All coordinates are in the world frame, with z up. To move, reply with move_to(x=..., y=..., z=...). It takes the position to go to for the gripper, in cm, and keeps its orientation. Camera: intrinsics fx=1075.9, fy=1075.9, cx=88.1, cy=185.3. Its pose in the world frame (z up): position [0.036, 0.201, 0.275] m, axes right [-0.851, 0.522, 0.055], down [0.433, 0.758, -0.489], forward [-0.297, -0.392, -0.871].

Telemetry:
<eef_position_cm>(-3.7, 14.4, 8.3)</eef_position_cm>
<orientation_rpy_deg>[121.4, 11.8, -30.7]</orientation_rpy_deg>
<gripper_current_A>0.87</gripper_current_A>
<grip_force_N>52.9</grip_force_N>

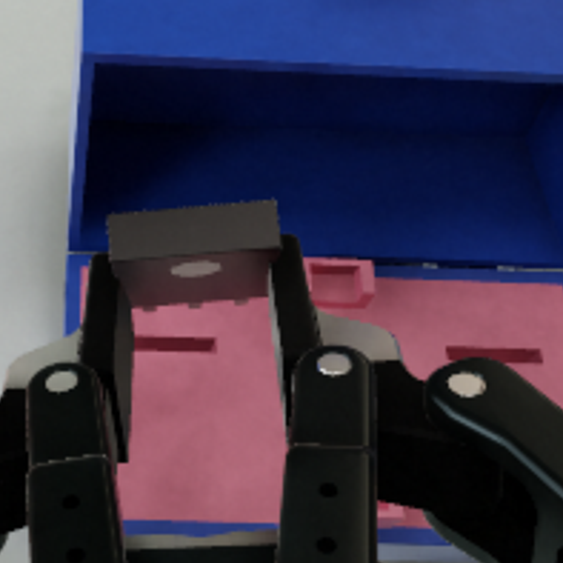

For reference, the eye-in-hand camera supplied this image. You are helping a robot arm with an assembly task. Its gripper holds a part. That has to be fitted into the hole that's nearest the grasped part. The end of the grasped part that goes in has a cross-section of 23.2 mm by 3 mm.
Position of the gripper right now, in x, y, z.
(-3.7, 14.4, 8.3)
